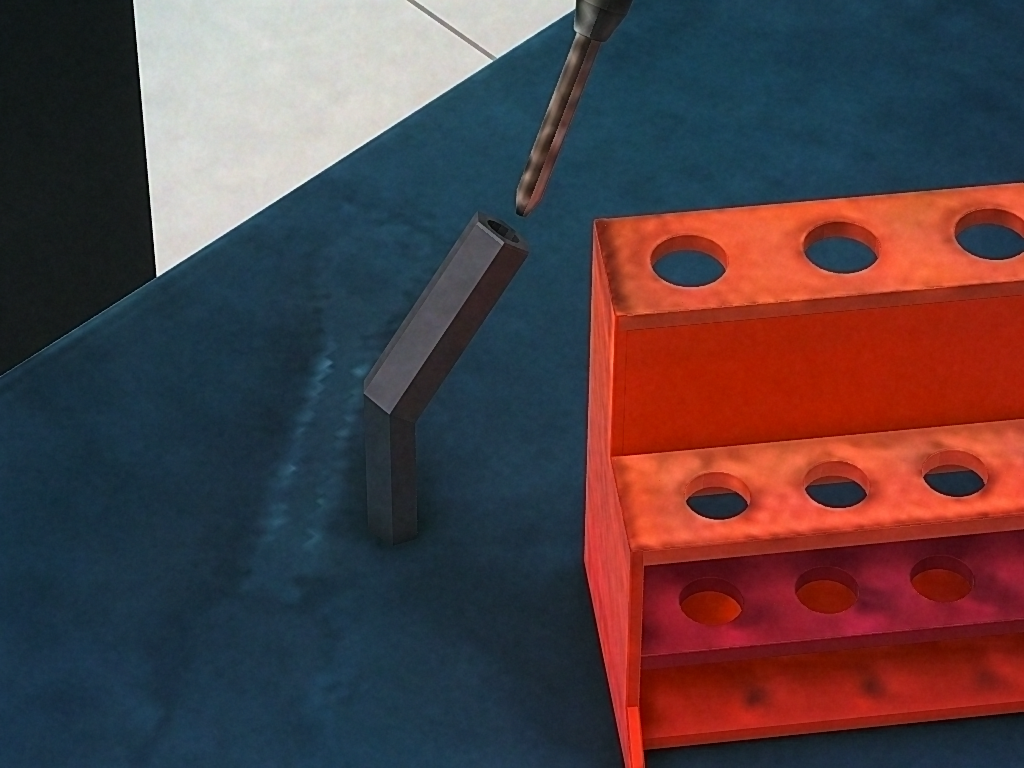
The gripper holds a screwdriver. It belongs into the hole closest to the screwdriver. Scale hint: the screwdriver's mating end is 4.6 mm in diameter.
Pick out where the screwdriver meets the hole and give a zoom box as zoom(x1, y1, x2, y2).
zoom(430, 110, 660, 340)
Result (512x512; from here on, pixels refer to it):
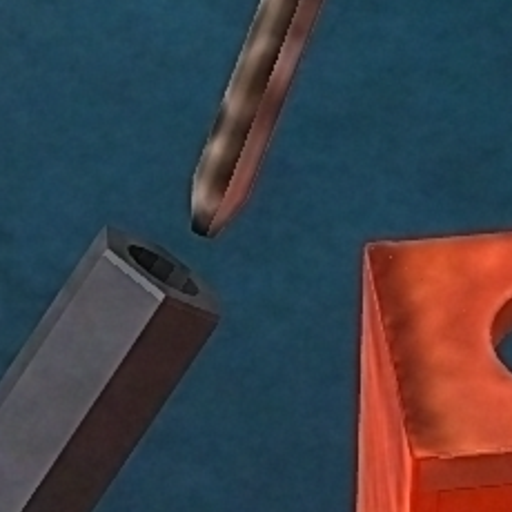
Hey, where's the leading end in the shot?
(203, 233)
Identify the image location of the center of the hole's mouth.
(163, 270)
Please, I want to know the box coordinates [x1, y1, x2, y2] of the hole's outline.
[127, 245, 199, 295]
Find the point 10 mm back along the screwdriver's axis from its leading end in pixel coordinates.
(247, 117)
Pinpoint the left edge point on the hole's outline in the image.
(127, 246)
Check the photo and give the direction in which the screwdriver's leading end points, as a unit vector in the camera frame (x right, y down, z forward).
[-0.35, 0.90, 0.27]
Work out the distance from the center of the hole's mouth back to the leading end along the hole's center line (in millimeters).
5
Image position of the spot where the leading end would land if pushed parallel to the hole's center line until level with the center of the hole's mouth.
(168, 285)
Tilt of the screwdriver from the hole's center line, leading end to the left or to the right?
right
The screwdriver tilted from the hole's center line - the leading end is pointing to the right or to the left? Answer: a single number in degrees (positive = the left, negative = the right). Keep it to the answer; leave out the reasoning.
-12.5
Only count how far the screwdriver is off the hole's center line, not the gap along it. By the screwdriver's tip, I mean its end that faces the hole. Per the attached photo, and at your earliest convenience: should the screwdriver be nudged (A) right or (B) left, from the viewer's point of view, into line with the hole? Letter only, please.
B
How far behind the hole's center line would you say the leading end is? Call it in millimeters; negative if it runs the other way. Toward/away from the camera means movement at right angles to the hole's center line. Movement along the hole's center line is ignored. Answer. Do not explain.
-3
